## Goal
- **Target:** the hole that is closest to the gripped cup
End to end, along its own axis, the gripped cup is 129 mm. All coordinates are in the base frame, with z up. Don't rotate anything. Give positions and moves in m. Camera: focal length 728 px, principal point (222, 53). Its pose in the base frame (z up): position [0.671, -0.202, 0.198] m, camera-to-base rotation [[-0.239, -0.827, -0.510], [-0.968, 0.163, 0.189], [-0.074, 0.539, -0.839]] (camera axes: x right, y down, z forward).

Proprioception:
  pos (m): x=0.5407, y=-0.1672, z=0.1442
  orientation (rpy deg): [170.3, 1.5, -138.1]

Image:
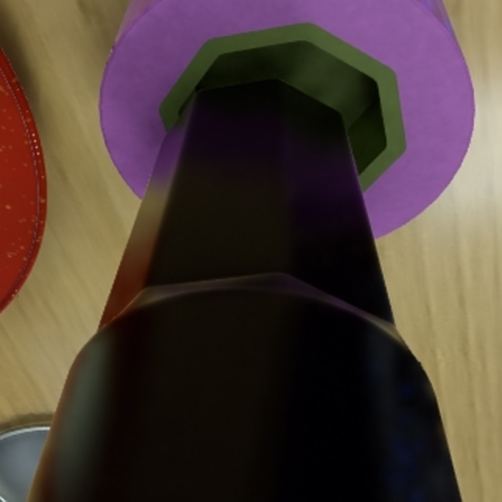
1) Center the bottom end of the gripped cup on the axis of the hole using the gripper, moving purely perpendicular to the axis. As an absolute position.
x=0.5460, y=-0.1752, z=0.1442

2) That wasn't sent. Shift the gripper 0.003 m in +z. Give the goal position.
x=0.5407, y=-0.1672, z=0.1472

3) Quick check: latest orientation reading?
[170.3, 1.5, -138.1]
